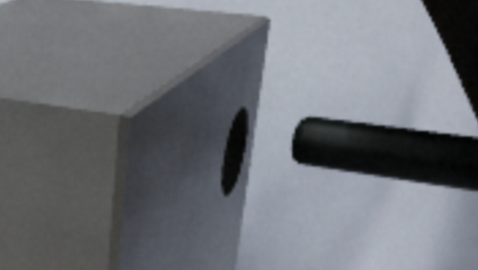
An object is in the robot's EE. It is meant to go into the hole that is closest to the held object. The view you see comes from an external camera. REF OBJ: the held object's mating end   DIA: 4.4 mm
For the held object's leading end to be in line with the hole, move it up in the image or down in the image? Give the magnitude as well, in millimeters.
2 mm down
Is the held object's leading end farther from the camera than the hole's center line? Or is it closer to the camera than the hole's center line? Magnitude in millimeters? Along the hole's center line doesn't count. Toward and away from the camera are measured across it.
1 mm closer
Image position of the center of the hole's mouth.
(235, 152)
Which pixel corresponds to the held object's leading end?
(294, 138)
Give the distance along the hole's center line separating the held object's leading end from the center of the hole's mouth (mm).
5
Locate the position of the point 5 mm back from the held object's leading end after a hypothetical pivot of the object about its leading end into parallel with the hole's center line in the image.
(352, 147)
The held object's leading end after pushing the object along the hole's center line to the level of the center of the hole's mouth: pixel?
(235, 130)
